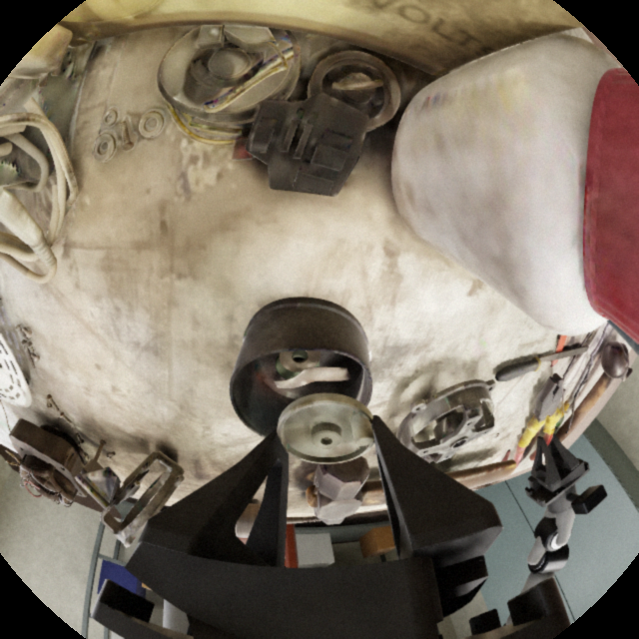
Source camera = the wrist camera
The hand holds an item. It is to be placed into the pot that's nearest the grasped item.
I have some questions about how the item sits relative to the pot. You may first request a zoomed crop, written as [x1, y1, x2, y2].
[140, 260, 420, 540]
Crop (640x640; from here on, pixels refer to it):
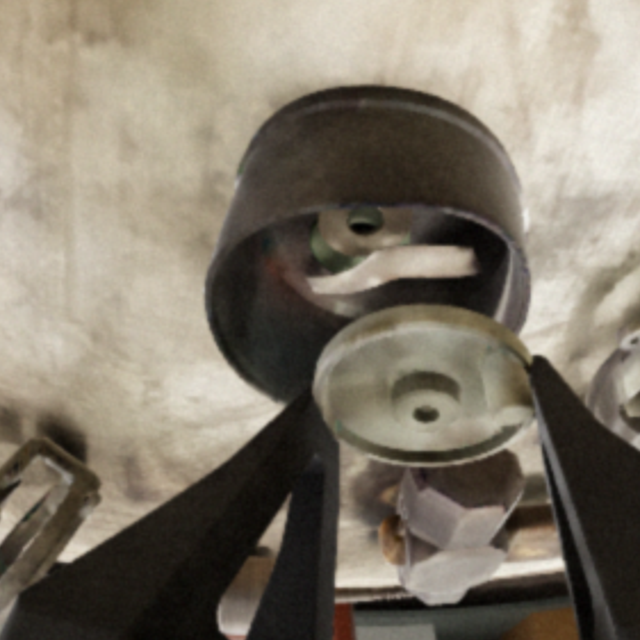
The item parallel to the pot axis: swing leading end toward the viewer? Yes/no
yes
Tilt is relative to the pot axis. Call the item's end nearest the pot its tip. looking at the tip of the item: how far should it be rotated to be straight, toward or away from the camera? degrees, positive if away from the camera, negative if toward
-5°
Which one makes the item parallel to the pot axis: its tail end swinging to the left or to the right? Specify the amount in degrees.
10 deg right
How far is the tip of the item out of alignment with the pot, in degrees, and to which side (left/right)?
10 degrees, right
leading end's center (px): [425, 384]
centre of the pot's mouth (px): [368, 333]
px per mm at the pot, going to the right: 4.6
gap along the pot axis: 16.1 mm
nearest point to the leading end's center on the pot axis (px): [375, 391]
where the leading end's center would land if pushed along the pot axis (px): [413, 327]
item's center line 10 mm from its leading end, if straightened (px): [433, 425]
